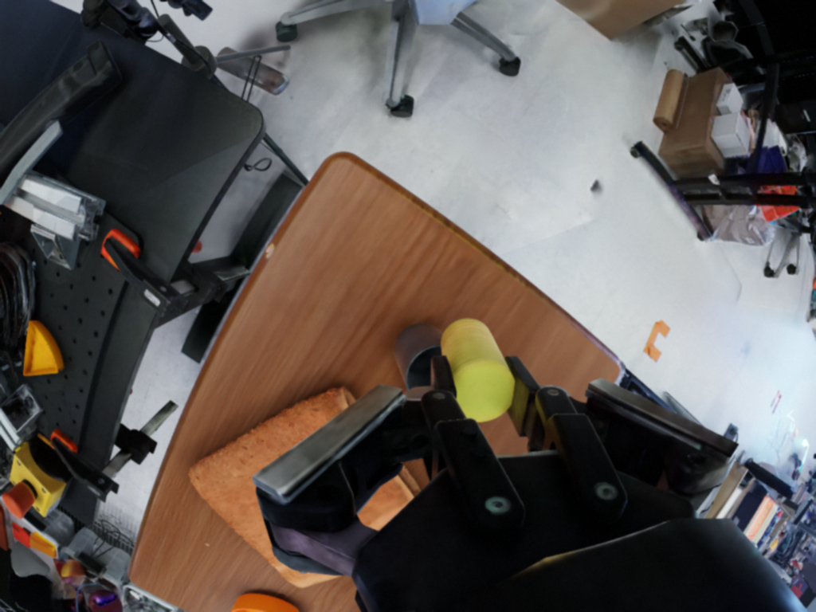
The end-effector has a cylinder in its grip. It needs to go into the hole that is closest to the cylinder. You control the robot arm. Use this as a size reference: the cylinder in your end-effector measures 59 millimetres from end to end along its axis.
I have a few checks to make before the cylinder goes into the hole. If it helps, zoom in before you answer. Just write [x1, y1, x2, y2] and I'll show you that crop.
[320, 230, 580, 490]
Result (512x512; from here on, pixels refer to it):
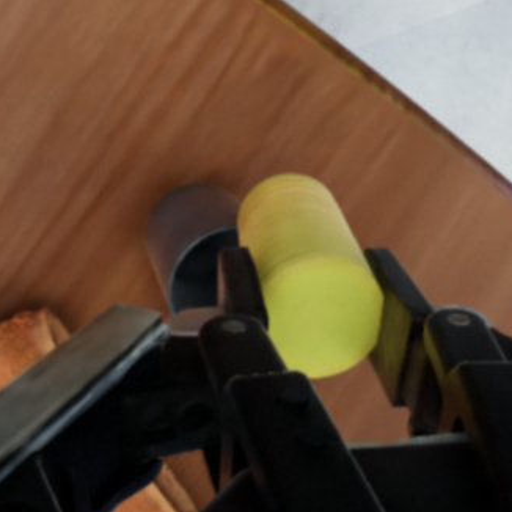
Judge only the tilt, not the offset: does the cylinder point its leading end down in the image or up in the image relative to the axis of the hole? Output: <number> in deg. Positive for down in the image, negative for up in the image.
-5
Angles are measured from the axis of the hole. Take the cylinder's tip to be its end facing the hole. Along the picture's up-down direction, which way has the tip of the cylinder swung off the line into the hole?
Upward
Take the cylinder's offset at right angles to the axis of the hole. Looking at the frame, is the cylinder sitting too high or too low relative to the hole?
Too high
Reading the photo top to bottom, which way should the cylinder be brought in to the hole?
Toward the bottom
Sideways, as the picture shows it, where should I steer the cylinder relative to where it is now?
Further left
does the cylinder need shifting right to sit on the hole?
no
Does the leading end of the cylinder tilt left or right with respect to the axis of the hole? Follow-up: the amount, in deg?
11° right
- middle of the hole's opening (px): [234, 289]
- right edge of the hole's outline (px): [295, 285]
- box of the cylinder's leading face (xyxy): [237, 173, 338, 268]
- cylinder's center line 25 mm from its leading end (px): [299, 256]
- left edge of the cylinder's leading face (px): [237, 221]
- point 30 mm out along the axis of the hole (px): [259, 327]
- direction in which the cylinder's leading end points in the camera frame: [0.04, -0.26, 0.96]
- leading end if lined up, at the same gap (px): [251, 316]
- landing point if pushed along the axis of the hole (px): [267, 203]
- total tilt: 12°
